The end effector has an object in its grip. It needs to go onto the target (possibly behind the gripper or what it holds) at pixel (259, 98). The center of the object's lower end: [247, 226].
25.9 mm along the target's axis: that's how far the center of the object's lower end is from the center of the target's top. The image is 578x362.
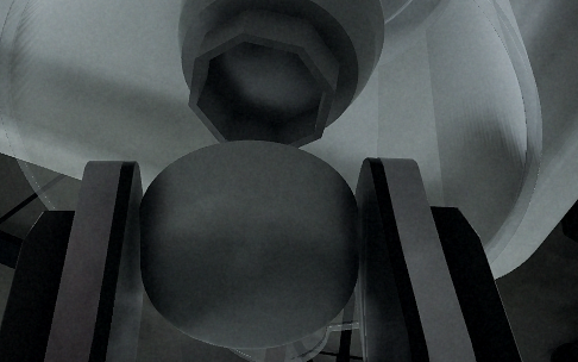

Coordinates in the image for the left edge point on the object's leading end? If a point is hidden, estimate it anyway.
[138, 211]

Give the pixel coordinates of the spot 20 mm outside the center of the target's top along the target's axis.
[236, 178]

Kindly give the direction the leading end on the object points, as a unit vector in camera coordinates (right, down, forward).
[0.02, -0.64, 0.77]

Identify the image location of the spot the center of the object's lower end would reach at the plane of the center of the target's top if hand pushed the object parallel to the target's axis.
[275, 117]

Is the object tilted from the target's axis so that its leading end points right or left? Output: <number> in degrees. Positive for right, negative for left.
-11

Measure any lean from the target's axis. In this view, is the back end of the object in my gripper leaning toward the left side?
No

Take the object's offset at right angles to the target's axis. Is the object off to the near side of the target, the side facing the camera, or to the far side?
far

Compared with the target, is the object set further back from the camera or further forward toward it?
Further back

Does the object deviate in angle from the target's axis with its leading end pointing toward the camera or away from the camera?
away

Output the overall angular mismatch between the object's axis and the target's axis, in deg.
12°
